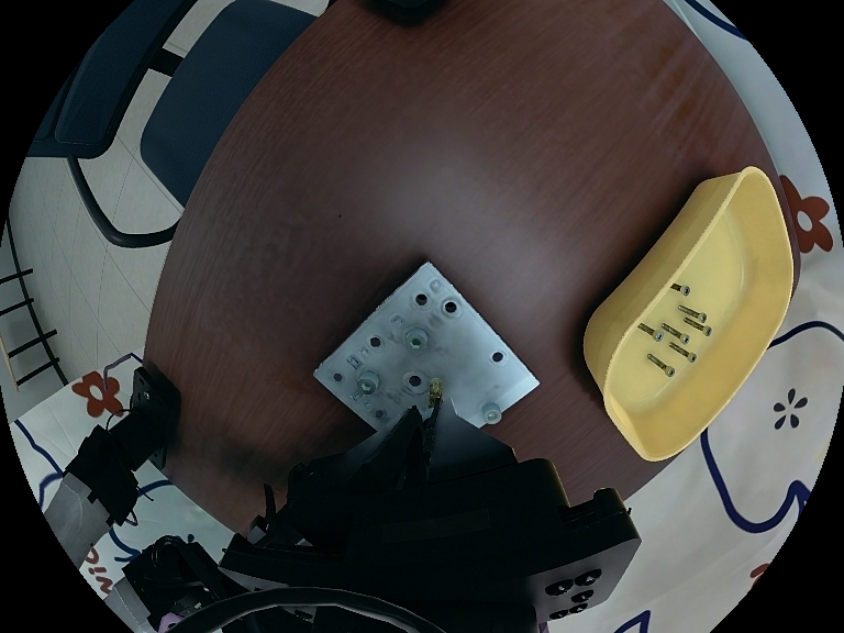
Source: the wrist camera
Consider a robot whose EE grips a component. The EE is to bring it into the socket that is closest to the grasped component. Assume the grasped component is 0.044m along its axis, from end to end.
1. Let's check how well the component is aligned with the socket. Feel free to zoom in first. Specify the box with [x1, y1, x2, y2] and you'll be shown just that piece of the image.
[380, 320, 490, 430]
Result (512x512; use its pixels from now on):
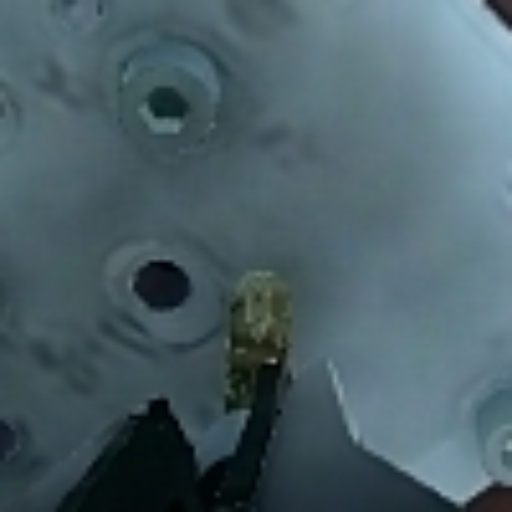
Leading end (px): [260, 293]
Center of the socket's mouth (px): [161, 286]
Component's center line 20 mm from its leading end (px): [258, 376]
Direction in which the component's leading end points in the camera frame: [0.05, -0.30, 0.95]
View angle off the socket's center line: 31 deg
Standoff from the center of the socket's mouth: 9.4 mm
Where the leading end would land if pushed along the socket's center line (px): [261, 258]

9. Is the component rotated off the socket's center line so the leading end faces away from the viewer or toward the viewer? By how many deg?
Away, 1 deg

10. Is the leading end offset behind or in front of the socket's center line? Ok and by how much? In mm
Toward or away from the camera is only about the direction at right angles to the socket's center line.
In front, 6.3 mm

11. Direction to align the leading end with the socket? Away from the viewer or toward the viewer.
Away
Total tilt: 1 deg
